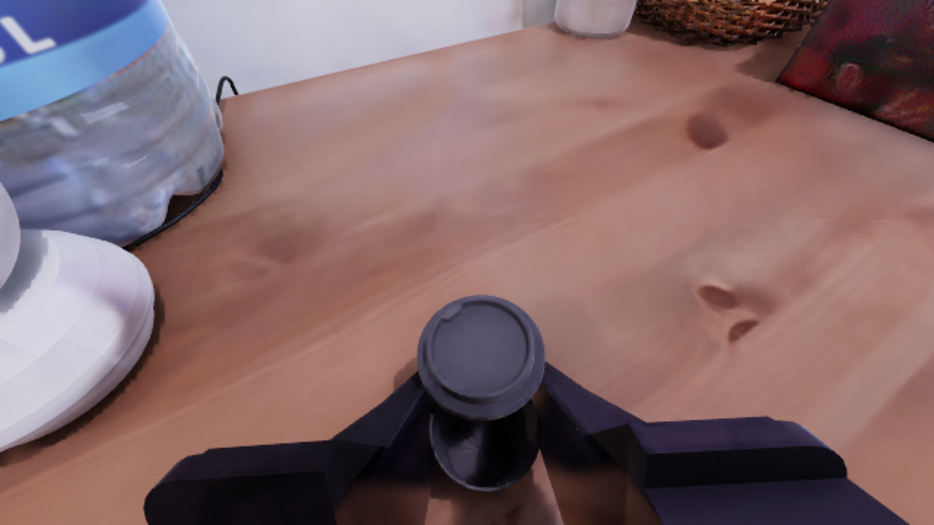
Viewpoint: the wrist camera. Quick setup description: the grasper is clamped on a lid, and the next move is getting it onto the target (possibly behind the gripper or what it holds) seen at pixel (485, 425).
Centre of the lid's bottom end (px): (480, 354)
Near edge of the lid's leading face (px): (472, 420)
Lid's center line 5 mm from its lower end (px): (480, 347)
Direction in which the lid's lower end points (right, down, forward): [0.06, 0.58, 0.82]
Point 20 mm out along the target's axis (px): (488, 404)
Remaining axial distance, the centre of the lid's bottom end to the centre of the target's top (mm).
Can't tell exactly when looking along the axis: roughly 0 to 9 mm. A look from the side would settle it.
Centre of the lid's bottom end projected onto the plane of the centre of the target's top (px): (479, 363)
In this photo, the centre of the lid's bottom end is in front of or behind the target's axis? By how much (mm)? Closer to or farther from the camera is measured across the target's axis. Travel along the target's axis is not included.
Behind, 17.6 mm
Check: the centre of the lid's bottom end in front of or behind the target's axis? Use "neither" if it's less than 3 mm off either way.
Behind
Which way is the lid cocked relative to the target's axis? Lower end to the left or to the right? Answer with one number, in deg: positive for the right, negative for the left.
3.3
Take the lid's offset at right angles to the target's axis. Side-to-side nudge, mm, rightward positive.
3.4 mm
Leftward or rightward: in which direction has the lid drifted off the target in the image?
Leftward
